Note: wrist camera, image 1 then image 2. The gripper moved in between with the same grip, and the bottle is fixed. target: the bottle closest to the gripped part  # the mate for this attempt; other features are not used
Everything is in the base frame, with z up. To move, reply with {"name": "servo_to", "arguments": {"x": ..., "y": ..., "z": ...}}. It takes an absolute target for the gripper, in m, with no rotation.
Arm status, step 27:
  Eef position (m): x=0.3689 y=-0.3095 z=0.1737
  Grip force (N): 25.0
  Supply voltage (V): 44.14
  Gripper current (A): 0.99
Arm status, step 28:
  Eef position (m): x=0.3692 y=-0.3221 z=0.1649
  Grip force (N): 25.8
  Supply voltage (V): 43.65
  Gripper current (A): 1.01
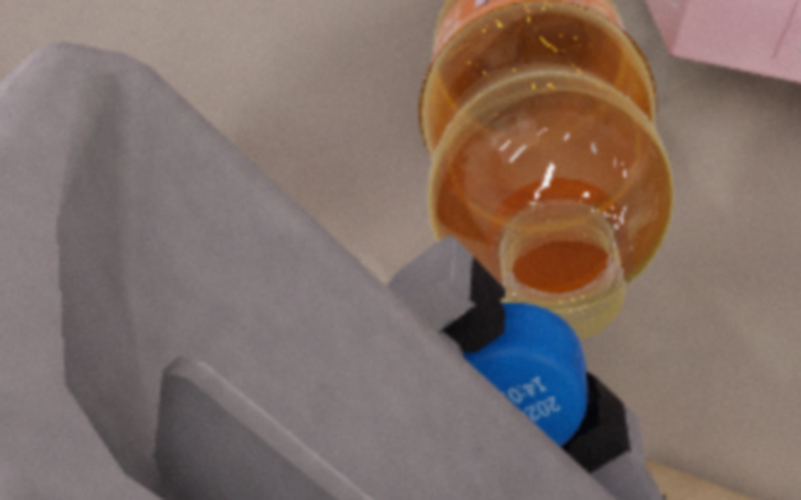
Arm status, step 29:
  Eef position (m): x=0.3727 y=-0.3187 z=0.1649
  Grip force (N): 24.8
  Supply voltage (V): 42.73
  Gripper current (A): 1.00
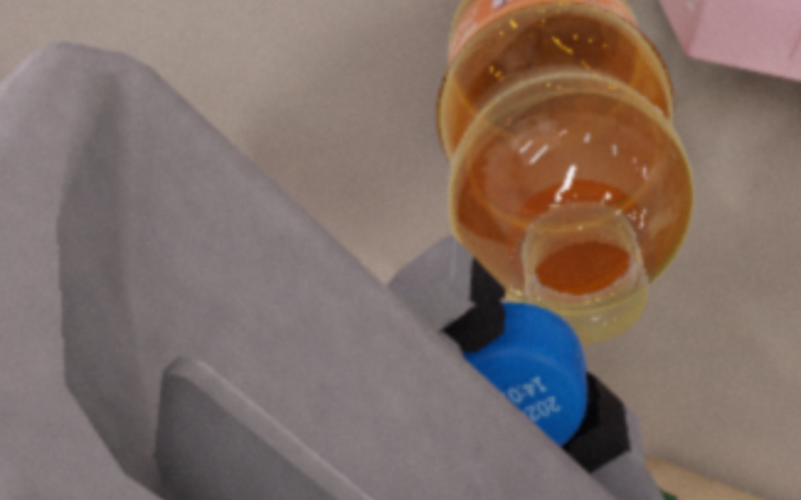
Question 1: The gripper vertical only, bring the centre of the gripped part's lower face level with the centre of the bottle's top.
{"name": "servo_to", "arguments": {"x": 0.3727, "y": -0.3187, "z": 0.1439}}

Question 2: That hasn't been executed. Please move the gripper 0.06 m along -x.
{"name": "servo_to", "arguments": {"x": 0.3127, "y": -0.3187, "z": 0.1649}}

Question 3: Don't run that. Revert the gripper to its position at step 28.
{"name": "servo_to", "arguments": {"x": 0.3692, "y": -0.3221, "z": 0.1649}}
